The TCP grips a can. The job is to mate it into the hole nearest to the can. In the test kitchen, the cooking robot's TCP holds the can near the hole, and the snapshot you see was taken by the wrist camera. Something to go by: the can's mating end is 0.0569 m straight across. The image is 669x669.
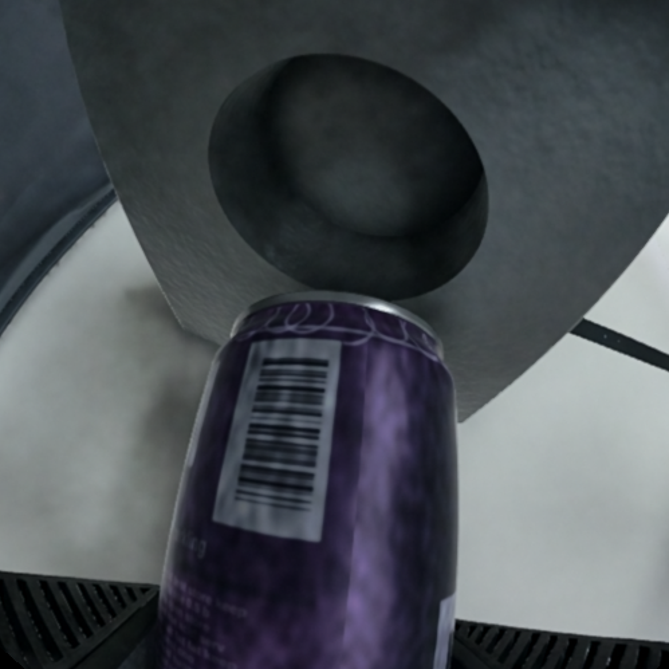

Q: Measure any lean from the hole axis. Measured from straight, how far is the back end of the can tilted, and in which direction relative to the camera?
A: 4°, toward the camera
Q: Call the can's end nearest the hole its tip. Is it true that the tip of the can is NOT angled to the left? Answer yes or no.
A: no
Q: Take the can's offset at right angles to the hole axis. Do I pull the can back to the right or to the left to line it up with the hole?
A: left
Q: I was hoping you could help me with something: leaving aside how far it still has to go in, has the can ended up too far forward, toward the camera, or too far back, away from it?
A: back
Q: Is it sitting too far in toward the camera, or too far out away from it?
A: Too far out away from it
